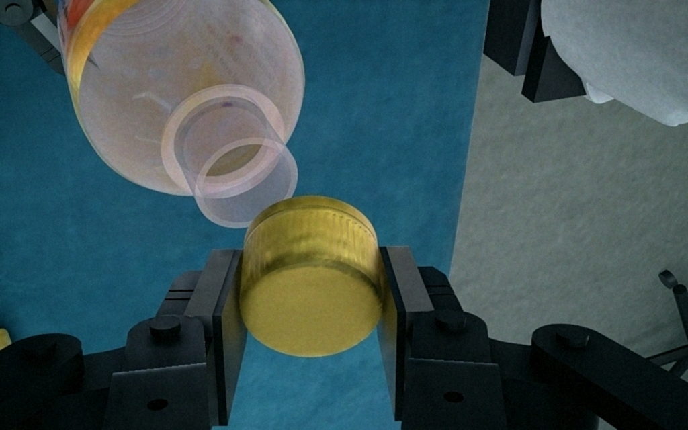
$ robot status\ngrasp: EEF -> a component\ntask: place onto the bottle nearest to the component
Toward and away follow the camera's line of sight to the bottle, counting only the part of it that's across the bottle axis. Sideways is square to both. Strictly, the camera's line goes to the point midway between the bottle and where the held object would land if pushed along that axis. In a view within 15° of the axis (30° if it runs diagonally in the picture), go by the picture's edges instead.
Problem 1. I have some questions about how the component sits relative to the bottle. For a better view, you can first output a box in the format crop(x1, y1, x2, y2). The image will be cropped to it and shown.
crop(190, 90, 460, 360)
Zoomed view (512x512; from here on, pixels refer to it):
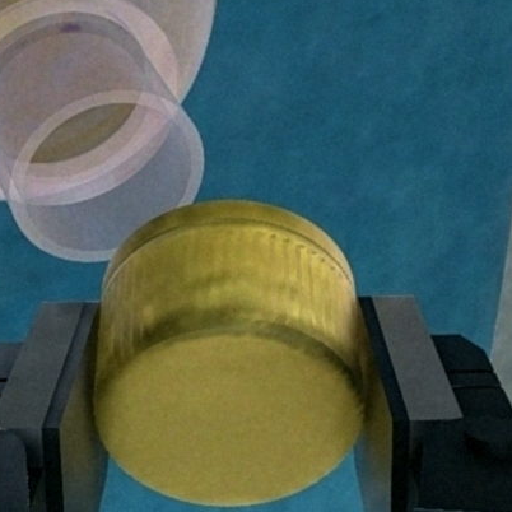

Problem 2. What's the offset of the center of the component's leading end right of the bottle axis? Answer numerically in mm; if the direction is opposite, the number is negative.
+5.3

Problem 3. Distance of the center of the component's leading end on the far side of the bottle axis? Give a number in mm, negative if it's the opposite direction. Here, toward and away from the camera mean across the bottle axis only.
+11.0

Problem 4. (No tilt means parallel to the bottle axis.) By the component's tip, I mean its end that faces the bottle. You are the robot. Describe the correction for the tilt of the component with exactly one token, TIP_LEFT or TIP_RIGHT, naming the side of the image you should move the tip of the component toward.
TIP_LEFT

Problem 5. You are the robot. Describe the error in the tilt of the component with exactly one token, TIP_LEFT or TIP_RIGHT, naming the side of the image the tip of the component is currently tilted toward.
TIP_RIGHT
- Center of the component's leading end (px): (228, 300)
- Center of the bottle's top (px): (109, 179)
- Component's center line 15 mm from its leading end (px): (229, 389)
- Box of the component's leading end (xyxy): [101, 200, 354, 390]
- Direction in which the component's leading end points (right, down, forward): [-0.04, -0.62, 0.78]
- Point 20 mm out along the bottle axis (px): (160, 272)
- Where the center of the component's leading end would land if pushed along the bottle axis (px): (179, 217)
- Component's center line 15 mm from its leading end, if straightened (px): (275, 380)
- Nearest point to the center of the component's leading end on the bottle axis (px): (155, 263)
